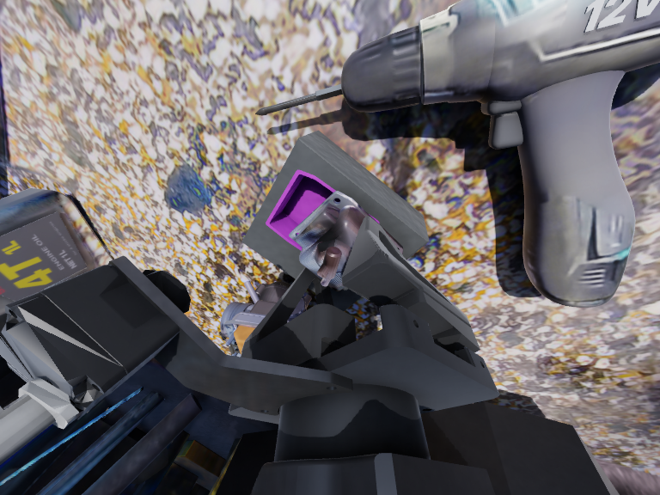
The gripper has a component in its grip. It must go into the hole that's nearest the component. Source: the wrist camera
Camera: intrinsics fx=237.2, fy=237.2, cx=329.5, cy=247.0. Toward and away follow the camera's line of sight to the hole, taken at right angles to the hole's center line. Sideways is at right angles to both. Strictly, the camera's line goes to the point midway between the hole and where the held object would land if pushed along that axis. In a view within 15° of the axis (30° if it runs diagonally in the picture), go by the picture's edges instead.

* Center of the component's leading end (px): [345, 240]
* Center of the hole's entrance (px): [319, 224]
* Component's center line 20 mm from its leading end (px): [342, 256]
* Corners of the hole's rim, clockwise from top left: [303, 166], [377, 224], [332, 271], [268, 224]
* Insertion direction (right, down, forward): [0.23, -0.51, 0.83]
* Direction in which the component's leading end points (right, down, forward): [0.17, -0.57, 0.81]
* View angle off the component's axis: 34°
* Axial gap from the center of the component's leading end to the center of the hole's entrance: 9 mm
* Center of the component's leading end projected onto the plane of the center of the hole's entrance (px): [347, 234]
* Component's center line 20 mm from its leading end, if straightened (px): [340, 254]
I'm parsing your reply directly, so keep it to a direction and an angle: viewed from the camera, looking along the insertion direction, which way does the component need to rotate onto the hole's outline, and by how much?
counterclockwise 10°
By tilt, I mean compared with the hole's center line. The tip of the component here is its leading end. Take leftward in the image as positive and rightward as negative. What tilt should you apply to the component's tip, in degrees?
-5°
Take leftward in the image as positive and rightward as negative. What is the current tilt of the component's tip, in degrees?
5°
